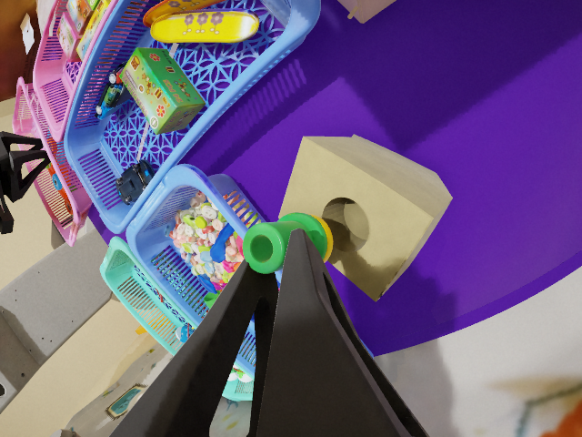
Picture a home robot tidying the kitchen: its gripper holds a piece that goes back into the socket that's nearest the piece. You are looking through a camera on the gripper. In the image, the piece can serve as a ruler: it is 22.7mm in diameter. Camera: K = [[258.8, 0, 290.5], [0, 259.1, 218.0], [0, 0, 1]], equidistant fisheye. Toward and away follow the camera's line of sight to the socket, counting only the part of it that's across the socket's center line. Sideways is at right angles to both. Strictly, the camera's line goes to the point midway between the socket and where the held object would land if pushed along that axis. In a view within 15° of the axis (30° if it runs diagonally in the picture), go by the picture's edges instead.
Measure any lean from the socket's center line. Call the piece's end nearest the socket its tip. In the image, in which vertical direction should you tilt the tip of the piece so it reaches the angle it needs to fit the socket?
Up
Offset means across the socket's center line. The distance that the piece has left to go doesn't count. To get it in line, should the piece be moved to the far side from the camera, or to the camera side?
To the camera side, 7 mm.
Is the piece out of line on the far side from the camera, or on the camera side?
On the far side from the camera, 7 mm.
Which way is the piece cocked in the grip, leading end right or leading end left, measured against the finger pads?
Right
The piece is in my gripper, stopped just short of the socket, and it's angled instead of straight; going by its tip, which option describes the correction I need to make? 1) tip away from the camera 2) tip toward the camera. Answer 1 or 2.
2
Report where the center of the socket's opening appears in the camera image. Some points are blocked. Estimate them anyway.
(344,225)
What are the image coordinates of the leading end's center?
(307,241)
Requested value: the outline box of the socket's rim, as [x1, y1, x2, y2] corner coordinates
[321, 197, 369, 252]
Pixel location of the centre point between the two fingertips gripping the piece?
(282,252)
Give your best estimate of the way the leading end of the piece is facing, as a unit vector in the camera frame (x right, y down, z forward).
[0.49, 0.01, 0.87]
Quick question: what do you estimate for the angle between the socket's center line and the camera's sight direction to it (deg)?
37°
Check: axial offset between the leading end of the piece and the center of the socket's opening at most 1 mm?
No
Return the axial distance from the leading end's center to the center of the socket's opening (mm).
18 mm
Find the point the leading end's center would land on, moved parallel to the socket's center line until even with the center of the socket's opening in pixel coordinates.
(333,229)
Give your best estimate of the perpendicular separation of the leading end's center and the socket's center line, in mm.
7 mm
